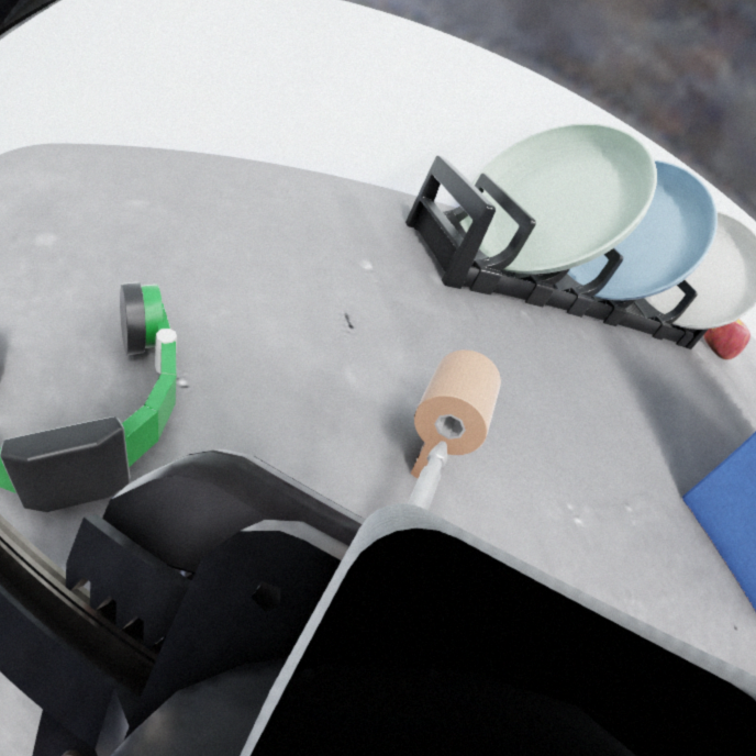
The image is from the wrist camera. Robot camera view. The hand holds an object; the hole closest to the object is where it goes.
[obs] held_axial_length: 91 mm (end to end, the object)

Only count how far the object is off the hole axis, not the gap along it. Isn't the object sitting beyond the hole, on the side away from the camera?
No
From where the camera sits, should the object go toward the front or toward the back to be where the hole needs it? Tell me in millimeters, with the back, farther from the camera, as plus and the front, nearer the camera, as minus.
+2.5 mm
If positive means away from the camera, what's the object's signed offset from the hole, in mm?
-2.5 mm
